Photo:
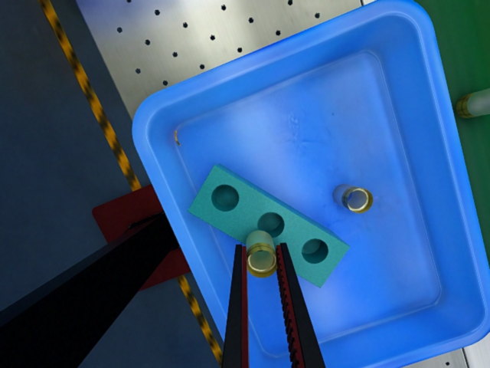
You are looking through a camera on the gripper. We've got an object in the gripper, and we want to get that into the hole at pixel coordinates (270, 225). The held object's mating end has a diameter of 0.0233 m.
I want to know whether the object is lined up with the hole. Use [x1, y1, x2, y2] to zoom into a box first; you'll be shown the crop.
[210, 190, 310, 290]
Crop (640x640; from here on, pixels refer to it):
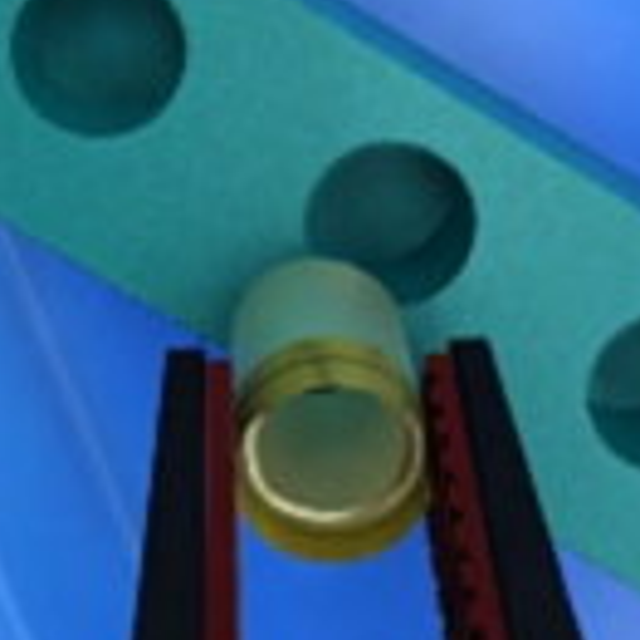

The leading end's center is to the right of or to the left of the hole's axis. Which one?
Left

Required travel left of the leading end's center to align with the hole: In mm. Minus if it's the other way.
-13.6

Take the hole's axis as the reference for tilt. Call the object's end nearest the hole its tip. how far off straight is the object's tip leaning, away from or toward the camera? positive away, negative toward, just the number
-6°

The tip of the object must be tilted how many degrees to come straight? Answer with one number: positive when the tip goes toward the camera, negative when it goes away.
-6°

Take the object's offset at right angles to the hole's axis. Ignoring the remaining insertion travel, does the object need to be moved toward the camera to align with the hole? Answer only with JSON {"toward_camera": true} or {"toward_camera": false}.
{"toward_camera": true}

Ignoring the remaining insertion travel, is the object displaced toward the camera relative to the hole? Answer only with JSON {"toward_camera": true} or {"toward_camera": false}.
{"toward_camera": false}

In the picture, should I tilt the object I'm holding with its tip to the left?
Yes

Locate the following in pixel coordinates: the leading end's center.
(316, 334)

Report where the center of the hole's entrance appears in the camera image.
(390, 225)

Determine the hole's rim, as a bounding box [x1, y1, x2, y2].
[303, 141, 476, 308]

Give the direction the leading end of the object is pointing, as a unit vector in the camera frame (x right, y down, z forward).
[0.01, -0.24, 0.97]

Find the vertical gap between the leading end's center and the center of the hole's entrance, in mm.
2.6 mm

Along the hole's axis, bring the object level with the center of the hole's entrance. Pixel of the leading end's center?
(315, 326)

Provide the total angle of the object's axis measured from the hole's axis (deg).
6°
